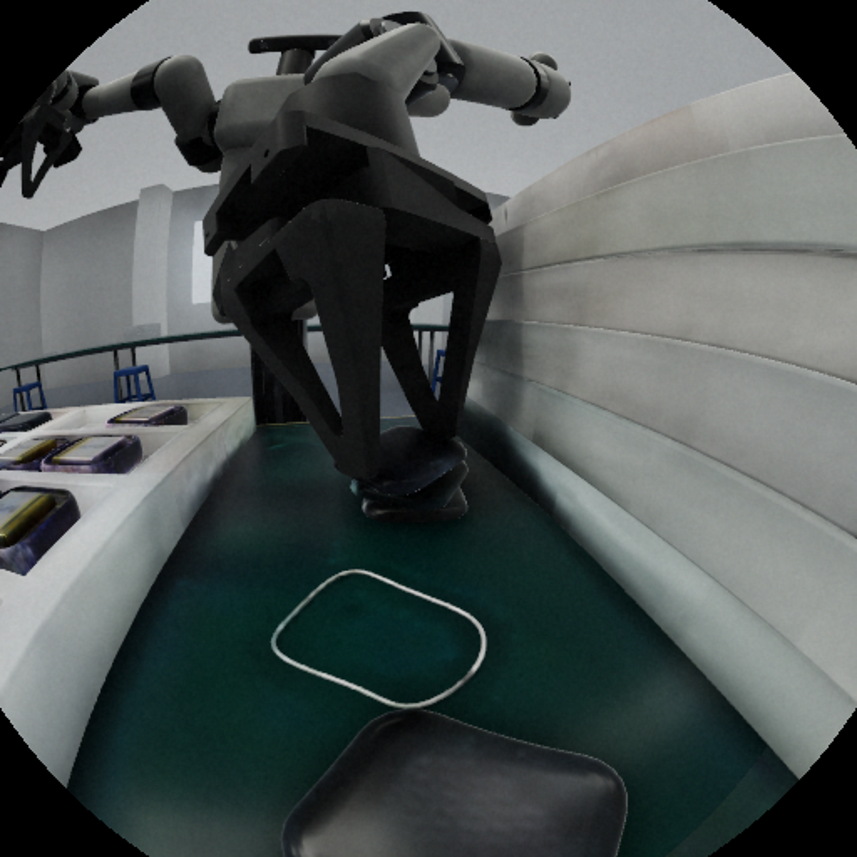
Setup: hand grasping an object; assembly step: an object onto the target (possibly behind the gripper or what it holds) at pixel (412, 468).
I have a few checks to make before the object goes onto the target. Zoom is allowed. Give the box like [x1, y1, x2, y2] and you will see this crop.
[260, 300, 530, 570]
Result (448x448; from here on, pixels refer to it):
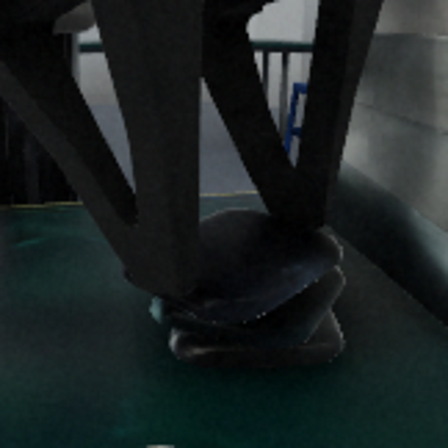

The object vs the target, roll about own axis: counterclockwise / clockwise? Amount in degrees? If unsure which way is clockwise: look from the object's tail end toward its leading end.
clockwise, 15°

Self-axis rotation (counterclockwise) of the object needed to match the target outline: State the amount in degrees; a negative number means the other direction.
15

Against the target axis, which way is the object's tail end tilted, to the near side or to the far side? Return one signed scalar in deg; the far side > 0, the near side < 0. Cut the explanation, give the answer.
-4

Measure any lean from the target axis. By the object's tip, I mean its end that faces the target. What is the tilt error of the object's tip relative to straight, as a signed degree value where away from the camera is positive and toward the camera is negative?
+4°
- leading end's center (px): (235, 260)
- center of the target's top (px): (253, 278)
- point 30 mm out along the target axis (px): (256, 155)
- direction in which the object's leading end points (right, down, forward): [-0.04, 0.92, 0.38]
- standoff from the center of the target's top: 6.3 mm
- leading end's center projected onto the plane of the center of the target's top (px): (234, 286)
